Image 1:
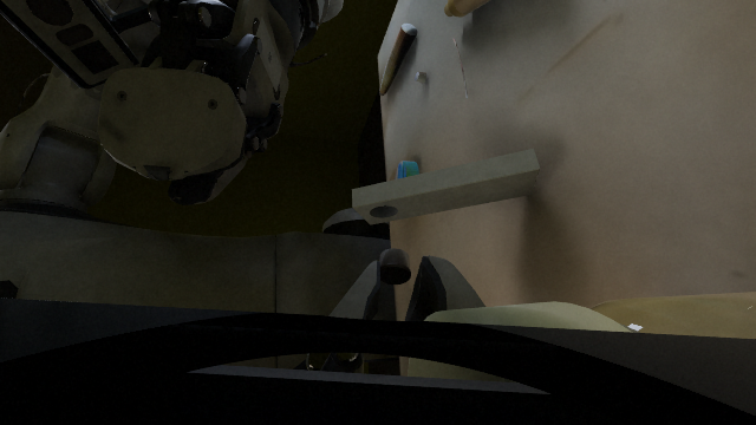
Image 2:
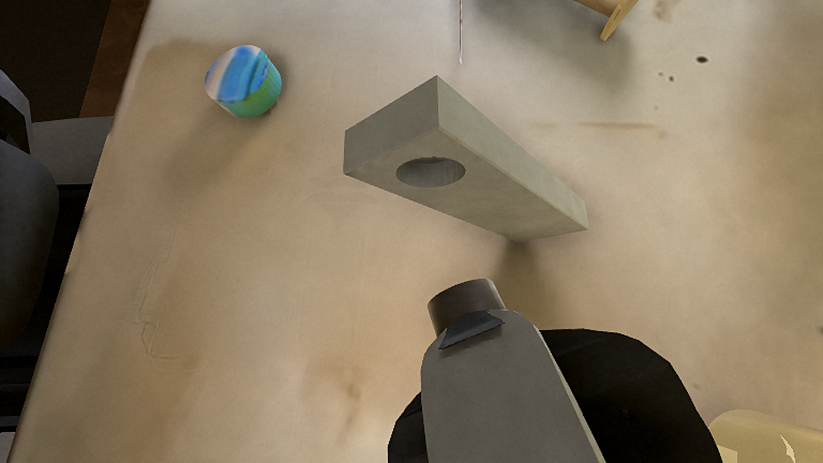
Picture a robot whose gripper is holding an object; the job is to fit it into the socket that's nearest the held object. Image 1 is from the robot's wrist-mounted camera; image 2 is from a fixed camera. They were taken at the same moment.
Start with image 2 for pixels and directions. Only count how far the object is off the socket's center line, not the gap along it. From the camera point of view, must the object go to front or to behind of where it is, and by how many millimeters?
To front, 1.9 mm
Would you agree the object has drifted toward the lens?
No
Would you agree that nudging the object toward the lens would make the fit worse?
No
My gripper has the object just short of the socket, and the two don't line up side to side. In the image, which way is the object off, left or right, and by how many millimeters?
Right, 5.4 mm
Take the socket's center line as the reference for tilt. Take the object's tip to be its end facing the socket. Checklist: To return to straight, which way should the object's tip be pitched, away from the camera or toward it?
The tip should be pitched 14° toward the camera.
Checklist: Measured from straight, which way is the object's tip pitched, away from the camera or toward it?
The tip is pitched 14° away from the camera.
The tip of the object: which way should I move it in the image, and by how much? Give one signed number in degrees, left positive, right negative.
-18°
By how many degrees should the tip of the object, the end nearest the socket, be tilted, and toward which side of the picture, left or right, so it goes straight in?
18° to the right
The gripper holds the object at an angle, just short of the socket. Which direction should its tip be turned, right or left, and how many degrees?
Right, 18 degrees
